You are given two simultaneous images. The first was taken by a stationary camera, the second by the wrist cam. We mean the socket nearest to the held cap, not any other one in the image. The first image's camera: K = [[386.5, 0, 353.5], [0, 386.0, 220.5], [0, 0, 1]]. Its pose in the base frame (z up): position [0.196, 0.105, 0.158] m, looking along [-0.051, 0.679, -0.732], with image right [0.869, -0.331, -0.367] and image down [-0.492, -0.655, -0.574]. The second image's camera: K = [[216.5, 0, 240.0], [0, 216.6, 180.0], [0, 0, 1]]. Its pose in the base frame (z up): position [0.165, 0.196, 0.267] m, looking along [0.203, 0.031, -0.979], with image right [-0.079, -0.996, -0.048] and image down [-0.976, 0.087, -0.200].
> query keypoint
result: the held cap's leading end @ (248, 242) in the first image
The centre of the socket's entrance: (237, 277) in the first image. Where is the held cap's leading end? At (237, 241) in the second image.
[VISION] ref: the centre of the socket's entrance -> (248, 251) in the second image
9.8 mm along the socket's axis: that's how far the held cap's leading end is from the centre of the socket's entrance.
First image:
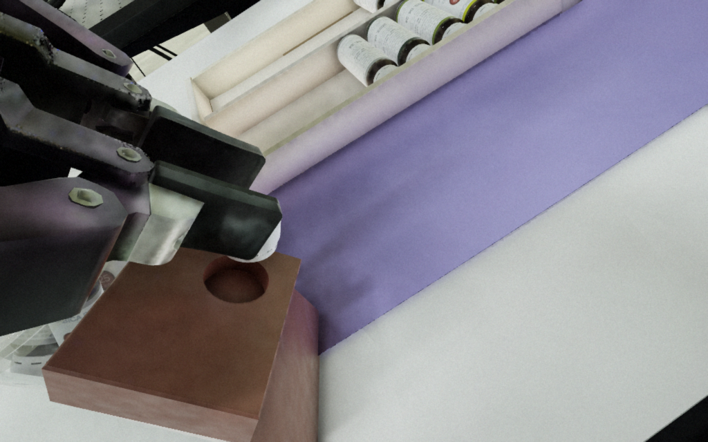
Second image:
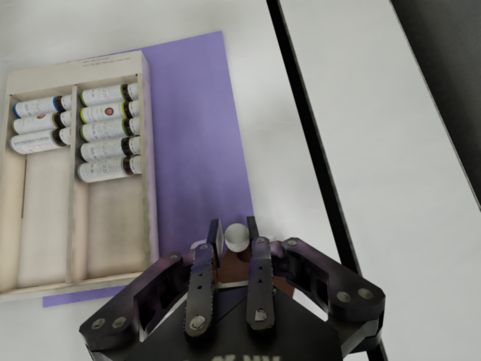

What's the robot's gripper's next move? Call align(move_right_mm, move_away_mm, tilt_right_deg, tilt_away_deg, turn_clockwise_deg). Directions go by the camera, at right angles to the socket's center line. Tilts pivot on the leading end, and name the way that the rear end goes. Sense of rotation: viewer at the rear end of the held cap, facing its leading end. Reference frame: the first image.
align(-1.3, -9.2, 7, 3, 0)
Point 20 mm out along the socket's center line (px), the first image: (245, 237)
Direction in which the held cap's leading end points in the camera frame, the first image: [-0.20, 0.75, 0.63]
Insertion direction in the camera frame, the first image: [-0.32, 0.76, 0.57]
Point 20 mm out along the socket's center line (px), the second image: (246, 236)
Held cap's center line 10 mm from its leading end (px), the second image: (236, 235)
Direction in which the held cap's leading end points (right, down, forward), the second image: [0.08, 0.73, 0.68]
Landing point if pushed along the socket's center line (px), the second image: (238, 248)
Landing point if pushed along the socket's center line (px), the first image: (244, 260)
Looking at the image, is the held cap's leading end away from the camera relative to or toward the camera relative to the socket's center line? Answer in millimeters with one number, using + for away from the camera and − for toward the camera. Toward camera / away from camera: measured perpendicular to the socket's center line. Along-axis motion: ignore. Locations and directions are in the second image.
4.4
